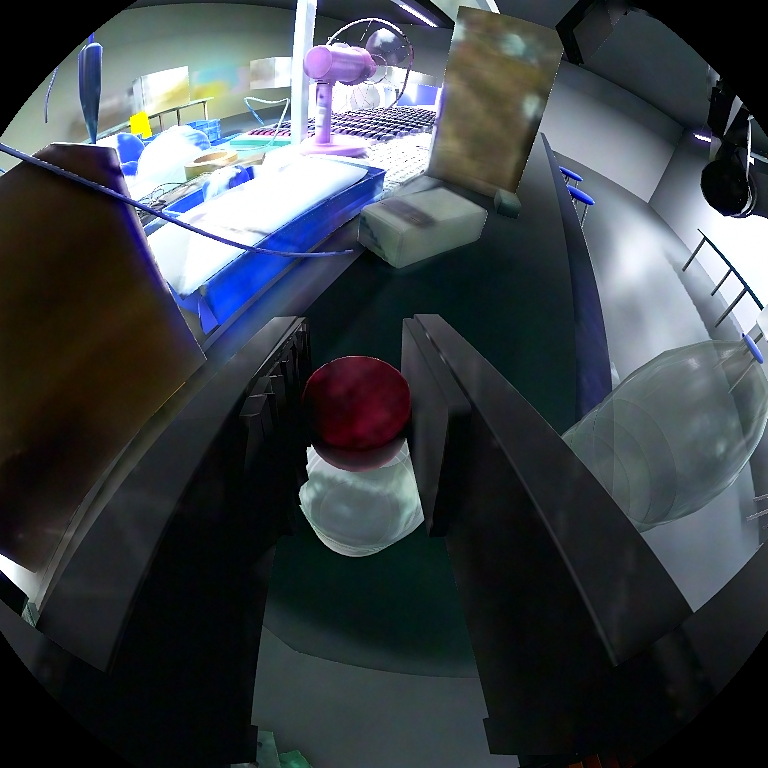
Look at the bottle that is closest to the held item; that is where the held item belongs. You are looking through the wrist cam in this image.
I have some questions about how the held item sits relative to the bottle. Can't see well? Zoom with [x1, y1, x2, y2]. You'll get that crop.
[210, 320, 450, 560]
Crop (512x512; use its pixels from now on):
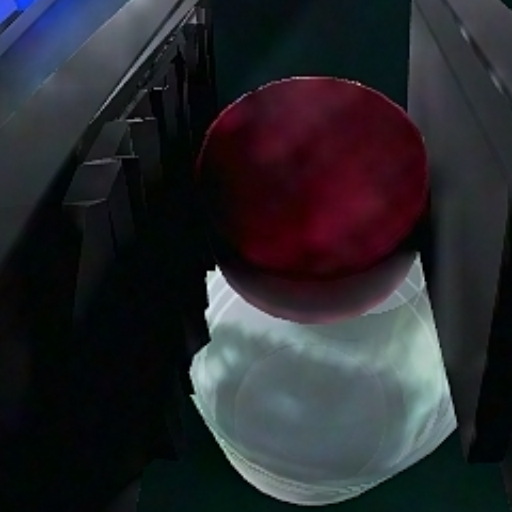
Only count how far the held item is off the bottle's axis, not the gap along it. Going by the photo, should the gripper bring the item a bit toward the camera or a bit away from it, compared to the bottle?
A bit away from the camera, 3.4 mm.
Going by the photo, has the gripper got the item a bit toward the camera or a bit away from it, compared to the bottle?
A bit toward the camera, 3.4 mm.
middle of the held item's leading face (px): (315, 227)
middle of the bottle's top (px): (356, 235)
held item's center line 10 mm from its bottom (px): (313, 184)
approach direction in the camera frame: [-0.12, 0.56, 0.82]
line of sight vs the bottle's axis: 26°
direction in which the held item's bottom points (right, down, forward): [-0.05, 0.57, 0.82]
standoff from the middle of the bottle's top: 0.0071 m
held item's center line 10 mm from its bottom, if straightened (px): (319, 185)
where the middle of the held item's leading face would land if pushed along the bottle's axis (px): (312, 251)
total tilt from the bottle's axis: 4°
